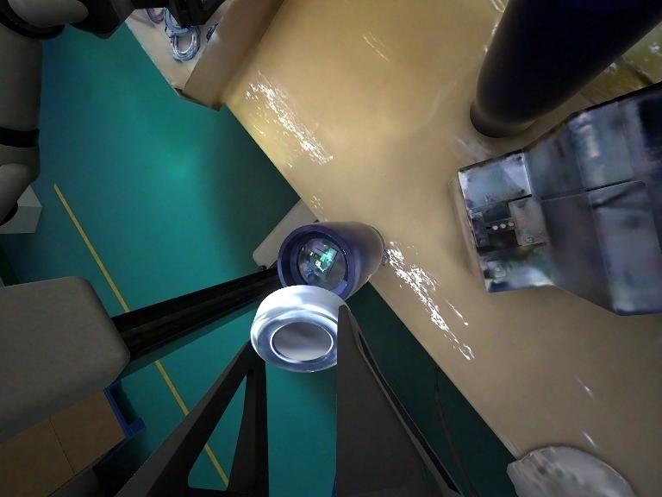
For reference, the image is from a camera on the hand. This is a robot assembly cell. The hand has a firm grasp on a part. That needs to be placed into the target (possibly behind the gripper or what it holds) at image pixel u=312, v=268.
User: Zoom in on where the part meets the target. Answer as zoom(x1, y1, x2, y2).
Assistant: zoom(230, 170, 450, 390)
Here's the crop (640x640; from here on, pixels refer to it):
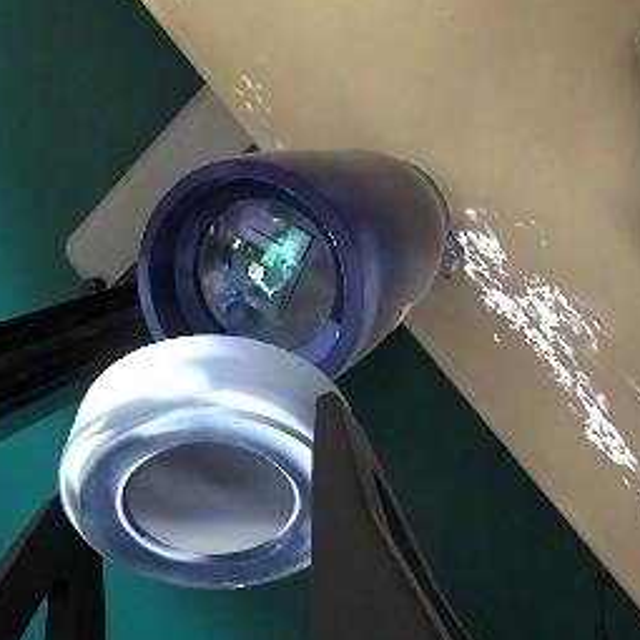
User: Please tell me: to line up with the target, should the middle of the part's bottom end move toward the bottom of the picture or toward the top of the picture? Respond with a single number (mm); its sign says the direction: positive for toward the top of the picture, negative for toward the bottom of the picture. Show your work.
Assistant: Leading end at (217, 444), target at (241, 285)
Gap along the axis ≈ 43.3 mm
Pushed straight in, it lands at (293, 378)
Its miss has a component of 86.0 px toward the bottom of the picture
Scale that way ≈ 3.45 px/mm
Offset = 86.0 / 3.45 = 24.9 mm
Answer: 24.9
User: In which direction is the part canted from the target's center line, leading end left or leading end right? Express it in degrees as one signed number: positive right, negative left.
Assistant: -21
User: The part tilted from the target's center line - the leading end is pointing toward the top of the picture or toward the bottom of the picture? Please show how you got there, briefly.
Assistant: Leading end at (217, 444)
10 mm back along its center line: (213, 483)
If it were straight, that would be at (193, 465)
The difference has a component of 17.7 px toward the bottom of the picture
At about 4.68 px/mm, that's 17.7 / 4.68 = 3.8 mm
Its tail end leans asin(3.8 / 10) = 22° that way, so its leading end points toward the top of the picture
Answer: up
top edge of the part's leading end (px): (209, 334)
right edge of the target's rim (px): (346, 295)
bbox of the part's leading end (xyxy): [76, 335, 355, 532]
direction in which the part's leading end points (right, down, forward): [-0.02, -0.49, 0.87]
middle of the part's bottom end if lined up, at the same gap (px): (152, 324)
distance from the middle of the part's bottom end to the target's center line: 29.6 mm
